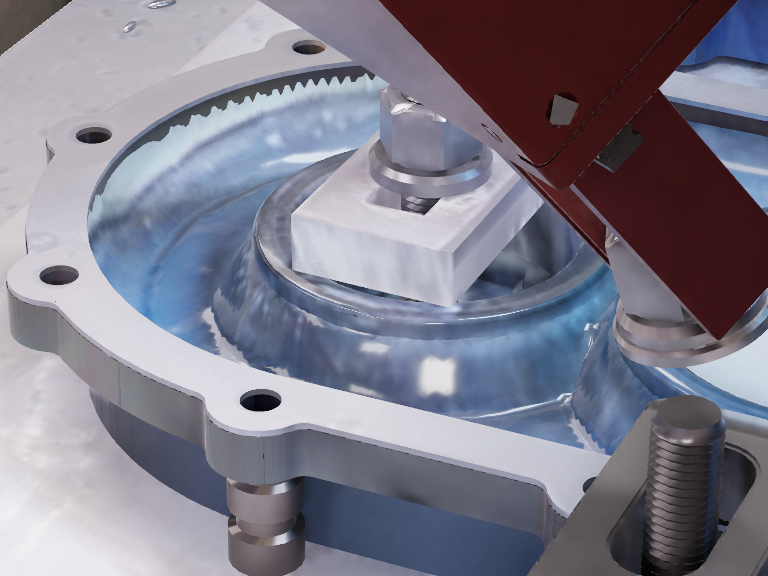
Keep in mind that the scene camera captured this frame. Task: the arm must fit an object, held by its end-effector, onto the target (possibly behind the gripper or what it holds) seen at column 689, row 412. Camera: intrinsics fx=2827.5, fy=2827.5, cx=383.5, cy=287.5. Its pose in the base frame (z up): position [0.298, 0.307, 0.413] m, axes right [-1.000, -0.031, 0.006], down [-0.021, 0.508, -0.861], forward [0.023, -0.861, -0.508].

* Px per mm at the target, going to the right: 5.2
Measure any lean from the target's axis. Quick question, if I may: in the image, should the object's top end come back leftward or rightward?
It should come back 17° rightward.
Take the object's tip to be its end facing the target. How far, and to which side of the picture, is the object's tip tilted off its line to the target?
17° to the right
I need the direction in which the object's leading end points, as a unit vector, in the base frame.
[-0.30, -0.01, -0.96]
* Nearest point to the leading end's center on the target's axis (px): (695, 318)
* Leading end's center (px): (696, 319)
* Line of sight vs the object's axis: 59°
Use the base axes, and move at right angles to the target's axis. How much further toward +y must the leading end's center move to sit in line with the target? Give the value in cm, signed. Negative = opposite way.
-0.01
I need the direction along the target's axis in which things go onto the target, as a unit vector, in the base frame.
[0.00, 0.00, -1.00]
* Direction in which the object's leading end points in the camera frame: [0.29, 0.83, 0.48]
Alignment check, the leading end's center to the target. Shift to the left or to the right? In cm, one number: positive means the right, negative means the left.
-0.02
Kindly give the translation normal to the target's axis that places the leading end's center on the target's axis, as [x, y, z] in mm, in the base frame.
[0.2, -0.1, 0.0]
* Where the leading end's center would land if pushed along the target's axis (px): (689, 412)
